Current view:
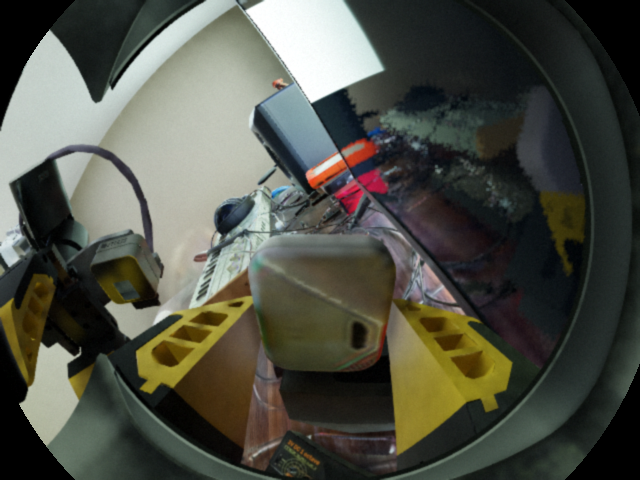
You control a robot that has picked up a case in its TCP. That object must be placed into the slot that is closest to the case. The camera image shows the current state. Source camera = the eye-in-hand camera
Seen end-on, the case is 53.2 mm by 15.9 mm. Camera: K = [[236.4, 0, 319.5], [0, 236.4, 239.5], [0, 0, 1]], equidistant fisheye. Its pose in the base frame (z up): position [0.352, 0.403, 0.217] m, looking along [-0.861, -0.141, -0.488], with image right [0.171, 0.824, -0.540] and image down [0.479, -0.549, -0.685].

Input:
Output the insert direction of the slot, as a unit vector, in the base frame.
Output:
[-0.02, -0.55, -0.83]
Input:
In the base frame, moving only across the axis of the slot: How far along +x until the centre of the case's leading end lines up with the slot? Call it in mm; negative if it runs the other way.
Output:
8.8
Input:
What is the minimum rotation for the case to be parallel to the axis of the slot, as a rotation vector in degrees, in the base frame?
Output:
[0, 7, -5]
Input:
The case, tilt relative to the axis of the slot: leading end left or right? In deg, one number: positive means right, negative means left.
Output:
3.5
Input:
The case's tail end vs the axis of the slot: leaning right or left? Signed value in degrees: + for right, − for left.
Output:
-3.5
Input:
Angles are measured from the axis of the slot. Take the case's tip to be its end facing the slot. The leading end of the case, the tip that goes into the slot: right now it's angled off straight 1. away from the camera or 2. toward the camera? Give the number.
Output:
2
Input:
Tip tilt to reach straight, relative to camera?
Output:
7.4° away from the camera.
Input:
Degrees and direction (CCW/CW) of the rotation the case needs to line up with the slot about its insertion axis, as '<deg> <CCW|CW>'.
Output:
2.8 CW
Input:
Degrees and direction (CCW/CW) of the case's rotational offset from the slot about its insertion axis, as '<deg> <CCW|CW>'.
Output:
2.8 CCW
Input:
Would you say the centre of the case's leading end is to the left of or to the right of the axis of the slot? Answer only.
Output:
left
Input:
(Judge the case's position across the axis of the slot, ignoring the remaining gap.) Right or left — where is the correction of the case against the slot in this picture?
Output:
Right
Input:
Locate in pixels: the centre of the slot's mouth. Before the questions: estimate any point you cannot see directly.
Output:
(386, 368)
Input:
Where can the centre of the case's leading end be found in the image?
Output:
(322, 361)
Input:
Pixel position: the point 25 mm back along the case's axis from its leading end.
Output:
(322, 325)
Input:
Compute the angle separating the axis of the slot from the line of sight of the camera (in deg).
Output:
31.6
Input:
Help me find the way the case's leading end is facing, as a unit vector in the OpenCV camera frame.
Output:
[0.01, 0.93, 0.38]
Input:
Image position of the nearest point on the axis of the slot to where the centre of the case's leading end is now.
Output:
(387, 364)
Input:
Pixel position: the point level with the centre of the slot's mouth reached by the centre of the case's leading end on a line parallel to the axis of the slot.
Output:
(322, 366)
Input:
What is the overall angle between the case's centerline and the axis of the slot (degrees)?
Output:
8.2
